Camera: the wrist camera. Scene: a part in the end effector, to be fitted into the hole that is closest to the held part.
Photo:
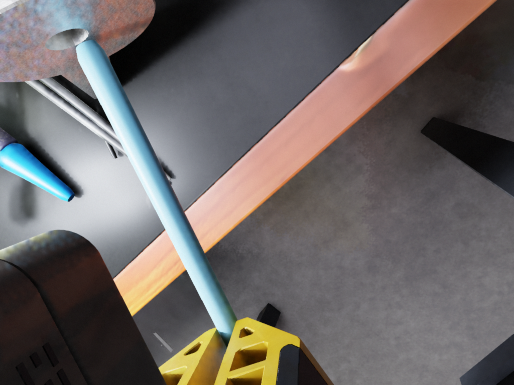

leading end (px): (86, 45)
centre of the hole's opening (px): (67, 39)
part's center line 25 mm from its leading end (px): (121, 115)
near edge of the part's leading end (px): (84, 41)
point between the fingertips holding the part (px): (235, 331)
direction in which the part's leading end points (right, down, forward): [-0.43, -0.90, -0.10]
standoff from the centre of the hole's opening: 0.9 mm
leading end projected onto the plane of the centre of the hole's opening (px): (85, 42)
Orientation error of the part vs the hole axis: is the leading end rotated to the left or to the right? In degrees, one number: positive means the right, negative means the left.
-0.8
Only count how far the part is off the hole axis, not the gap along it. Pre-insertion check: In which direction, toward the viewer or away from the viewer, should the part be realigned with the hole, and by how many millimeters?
Toward the viewer, 7.0 mm
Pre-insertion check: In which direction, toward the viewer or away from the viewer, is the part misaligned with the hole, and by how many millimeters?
Away from the viewer, 7.0 mm
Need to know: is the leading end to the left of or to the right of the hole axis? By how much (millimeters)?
4.5 mm right
